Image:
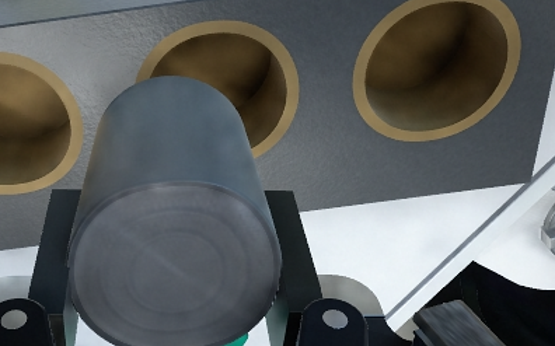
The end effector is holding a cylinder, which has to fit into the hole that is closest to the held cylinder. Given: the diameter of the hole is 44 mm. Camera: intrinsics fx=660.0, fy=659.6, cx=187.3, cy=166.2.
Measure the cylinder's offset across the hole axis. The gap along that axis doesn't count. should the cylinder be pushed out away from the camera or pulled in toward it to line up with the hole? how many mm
pulled in toward the camera, 1.1 mm
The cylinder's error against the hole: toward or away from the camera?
Away
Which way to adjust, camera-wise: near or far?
Near.
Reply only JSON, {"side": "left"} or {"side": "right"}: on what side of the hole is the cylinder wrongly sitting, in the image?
{"side": "left"}
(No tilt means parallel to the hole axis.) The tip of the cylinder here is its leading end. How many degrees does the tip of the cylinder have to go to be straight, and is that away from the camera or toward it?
7°, toward the camera
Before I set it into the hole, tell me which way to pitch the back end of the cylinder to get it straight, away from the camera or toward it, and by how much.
Away from the camera by 7°
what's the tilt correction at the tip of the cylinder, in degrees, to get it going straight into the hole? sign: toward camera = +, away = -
+7°
